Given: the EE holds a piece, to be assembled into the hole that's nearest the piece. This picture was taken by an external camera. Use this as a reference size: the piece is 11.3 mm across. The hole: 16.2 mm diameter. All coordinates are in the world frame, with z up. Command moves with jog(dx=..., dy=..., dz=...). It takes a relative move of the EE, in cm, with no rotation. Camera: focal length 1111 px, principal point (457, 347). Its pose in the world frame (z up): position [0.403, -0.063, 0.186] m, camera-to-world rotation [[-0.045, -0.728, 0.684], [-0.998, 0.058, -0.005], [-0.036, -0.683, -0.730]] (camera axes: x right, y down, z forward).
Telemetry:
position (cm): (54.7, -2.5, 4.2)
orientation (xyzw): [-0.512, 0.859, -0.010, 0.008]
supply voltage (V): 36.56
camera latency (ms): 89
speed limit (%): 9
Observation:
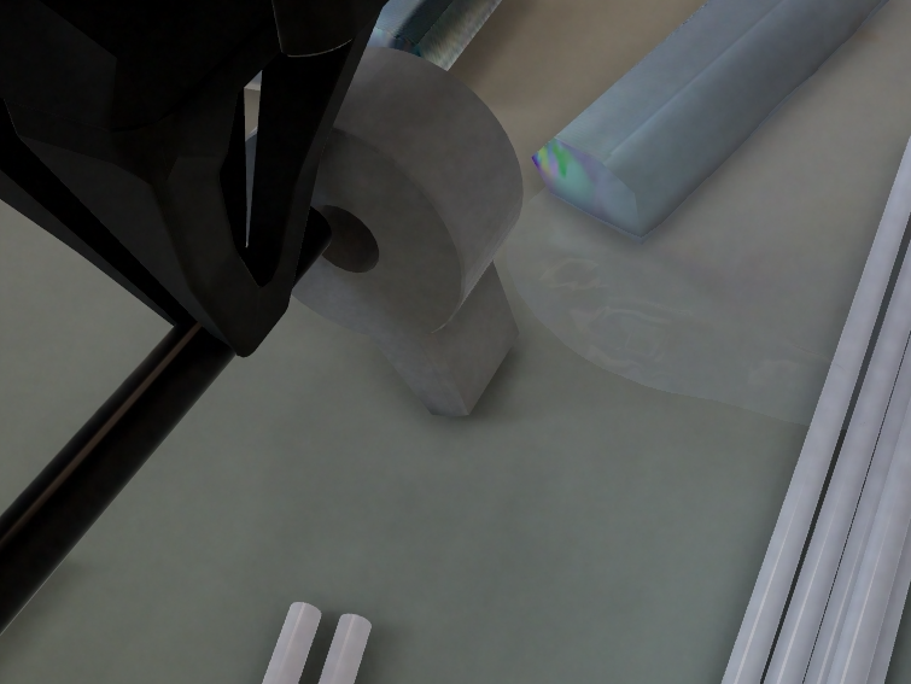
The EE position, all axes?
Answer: (54.7, -2.5, 4.2)
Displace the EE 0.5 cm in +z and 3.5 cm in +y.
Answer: jog(dx=0.0, dy=3.5, dz=0.5)
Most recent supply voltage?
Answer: 36.56 V
